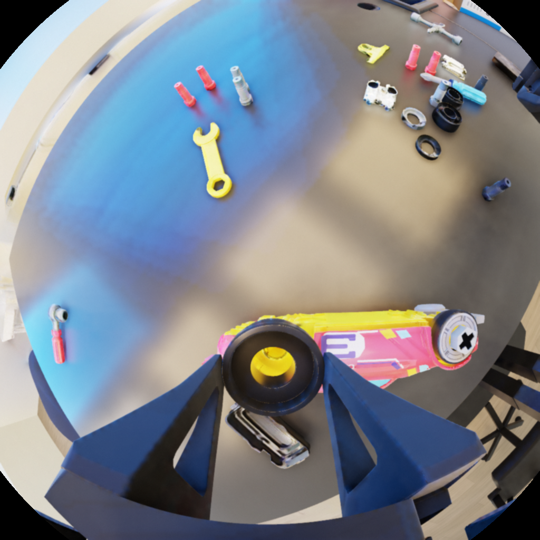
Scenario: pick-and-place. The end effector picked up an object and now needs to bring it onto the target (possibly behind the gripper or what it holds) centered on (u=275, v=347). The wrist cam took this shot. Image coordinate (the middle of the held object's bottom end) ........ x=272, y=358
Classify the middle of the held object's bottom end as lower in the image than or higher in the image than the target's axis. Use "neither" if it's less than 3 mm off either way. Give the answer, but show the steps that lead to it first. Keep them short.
Leading end at x=272, y=358, target at x=275, y=347
Gap along the axis ≈ 40.5 mm
Pushed straight on, it lands at x=283, y=341
Its miss has a component of 6.6 px toward the top of the picture
Scale that way ≈ 1.35 px/mm
Offset = 6.6 / 1.35 = 4.9 mm
Answer: higher
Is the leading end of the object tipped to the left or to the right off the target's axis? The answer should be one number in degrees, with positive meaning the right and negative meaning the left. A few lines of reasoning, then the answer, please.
Leading end at x=272, y=358
20 mm back along its center line: x=273, y=371
If it were straight, that would be at x=264, y=370
The difference has a component of 8.4 px to the right
At about 2.17 px/mm, that's 8.4 / 2.17 = 3.9 mm
Its tail end leans asin(3.9 / 20) = 11° that way, so its leading end points to the left
Answer: -11
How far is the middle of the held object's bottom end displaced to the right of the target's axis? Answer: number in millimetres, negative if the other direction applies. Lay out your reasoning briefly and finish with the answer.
Leading end at x=272, y=358, target at x=275, y=347
Gap along the axis ≈ 40.5 mm
Pushed straight on, it lands at x=283, y=341
Its miss has a component of 8.5 px to the right
Scale that way ≈ 1.4 px/mm
Offset = 8.5 / 1.4 = 6.1 mm
Answer: +6.1
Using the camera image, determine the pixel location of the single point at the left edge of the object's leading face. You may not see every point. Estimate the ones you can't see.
x=231, y=357
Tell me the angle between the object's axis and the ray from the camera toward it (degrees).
19°
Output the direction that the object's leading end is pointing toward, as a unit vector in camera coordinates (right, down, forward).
[0.01, 0.05, 1.00]
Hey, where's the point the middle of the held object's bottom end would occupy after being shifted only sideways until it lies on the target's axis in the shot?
x=261, y=365
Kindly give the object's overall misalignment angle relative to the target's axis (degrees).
11°
